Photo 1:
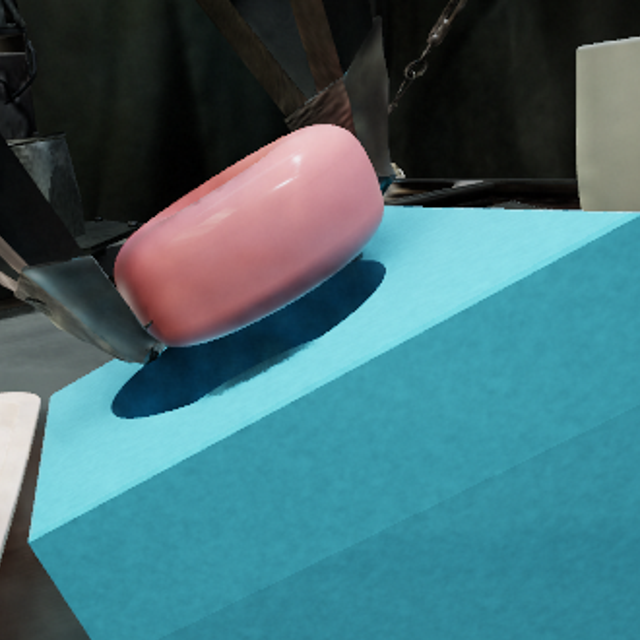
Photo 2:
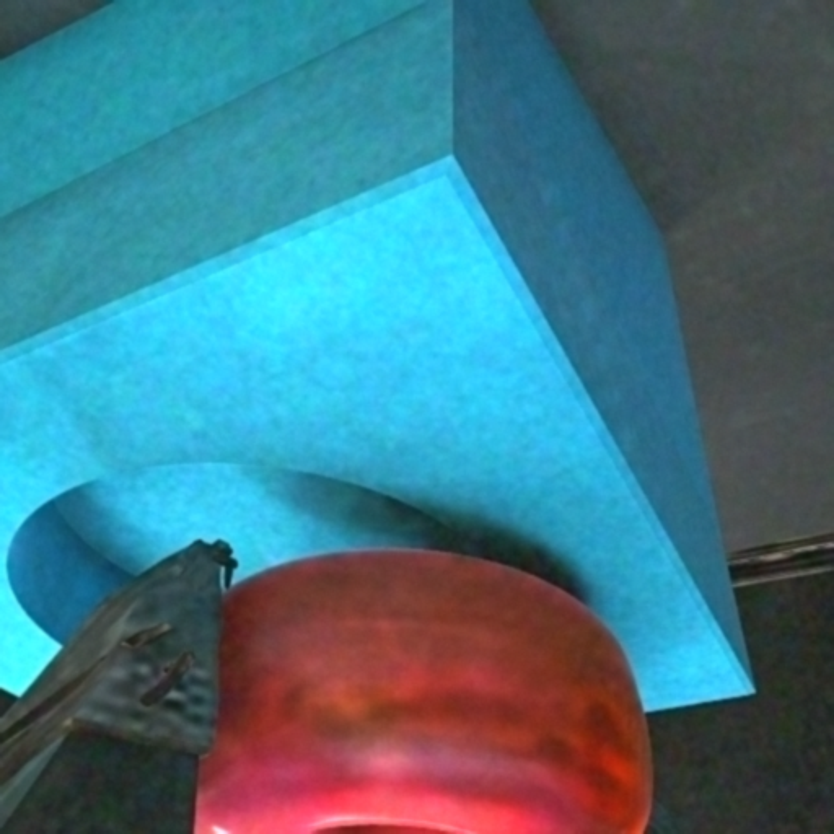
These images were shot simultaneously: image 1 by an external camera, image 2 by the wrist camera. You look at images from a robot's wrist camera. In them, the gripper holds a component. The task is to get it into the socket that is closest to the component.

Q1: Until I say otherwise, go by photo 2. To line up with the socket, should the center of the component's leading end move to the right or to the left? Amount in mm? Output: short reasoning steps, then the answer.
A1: Leading end at (404, 649), socket at (260, 611)
Gap along the axis ≈ 2.9 mm
Pushed straight in, it lands at (405, 629)
Its miss has a component of 145.5 px to the right
Scale that way ≈ 7.69 px/mm
Offset = 145.5 / 7.69 = 18.9 mm
Answer: 18.9 mm left
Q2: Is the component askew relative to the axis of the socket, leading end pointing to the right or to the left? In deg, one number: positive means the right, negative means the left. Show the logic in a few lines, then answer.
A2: Leading end at (404, 649)
20 mm back along its center line: (396, 808)
If it were straight, that would be at (398, 809)
The difference has a component of 2.7 px to the left
At about 8.64 px/mm, that's 2.7 / 8.64 = 0.3 mm
Its tail end leans asin(0.3 / 20) = 1° that way, so its leading end points to the right
Answer: 1
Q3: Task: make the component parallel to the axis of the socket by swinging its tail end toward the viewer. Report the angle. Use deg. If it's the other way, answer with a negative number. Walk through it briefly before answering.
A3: If it were straight, the component would be seen about 64° from end-on
It's seen about 63° from end-on
Its tail end leans 64 - 63 = 1° toward the viewer, so its leading end points away from the viewer
Answer: -1
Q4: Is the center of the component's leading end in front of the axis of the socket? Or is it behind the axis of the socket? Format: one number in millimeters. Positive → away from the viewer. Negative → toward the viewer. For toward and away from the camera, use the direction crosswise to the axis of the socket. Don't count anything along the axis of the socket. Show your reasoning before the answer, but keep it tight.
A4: Photo 2: leading end at (404, 649), socket at (260, 611)
Photo 1: leading end at (269, 289), socket at (238, 338)
Let g be the gap along the axis, d the offset away from photo 2's camera, and s the offset to the right in photo 2
s ≈ 18.9 mm
In photo 2 it looks 2.6 mm out along the axis: 0.88 g + 0.46 d - 0.04 s = 2.6
In photo 1 it looks 10.9 mm across the axis (right is positive): 0.87 d + 0.49 s = 10.9
Solving: g = 2.8 mm, d = 1.9 mm
Answer: 1.9
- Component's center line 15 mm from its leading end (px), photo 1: (237, 231)
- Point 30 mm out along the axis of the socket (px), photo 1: (171, 212)
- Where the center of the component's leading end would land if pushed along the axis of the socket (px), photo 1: (274, 300)
